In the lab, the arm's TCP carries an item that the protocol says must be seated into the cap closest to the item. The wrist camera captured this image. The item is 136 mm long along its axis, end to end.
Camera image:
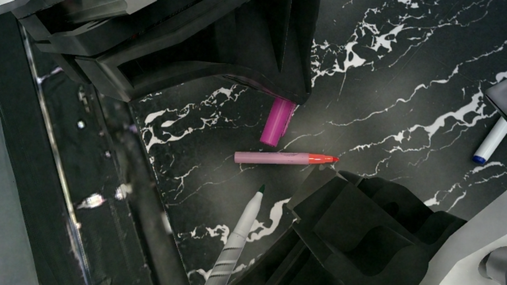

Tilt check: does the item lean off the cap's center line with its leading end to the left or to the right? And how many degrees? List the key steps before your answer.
Leading end at (264, 184)
50 mm back along its center line: (227, 260)
If it were straight, that would be at (236, 259)
The difference has a component of 8.1 px to the left
At about 1.71 px/mm, that's 8.1 / 1.71 = 4.7 mm
Its back end leans asin(4.7 / 50) = 5° that way, so its leading end points to the right
=> 5 degrees right

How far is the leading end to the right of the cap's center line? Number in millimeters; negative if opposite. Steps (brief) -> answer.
Leading end at (264, 184), cap at (267, 143)
Gap along the axis ≈ 24.5 mm
Pushed straight in, it lands at (277, 148)
Its miss has a component of 11.2 px to the right
Scale that way ≈ 1.58 px/mm
Offset = 11.2 / 1.58 = 7.1 mm
=> 7.1

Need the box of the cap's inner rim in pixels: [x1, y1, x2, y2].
[260, 141, 274, 146]

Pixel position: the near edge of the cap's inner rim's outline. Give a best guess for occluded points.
(267, 143)

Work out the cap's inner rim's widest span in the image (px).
15

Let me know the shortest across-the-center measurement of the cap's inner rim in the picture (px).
1

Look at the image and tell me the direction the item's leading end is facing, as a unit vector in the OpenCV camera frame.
[0.43, -0.75, 0.50]

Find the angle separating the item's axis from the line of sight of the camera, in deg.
66

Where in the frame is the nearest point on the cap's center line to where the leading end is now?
(253, 181)

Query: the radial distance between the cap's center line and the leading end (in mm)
10.4
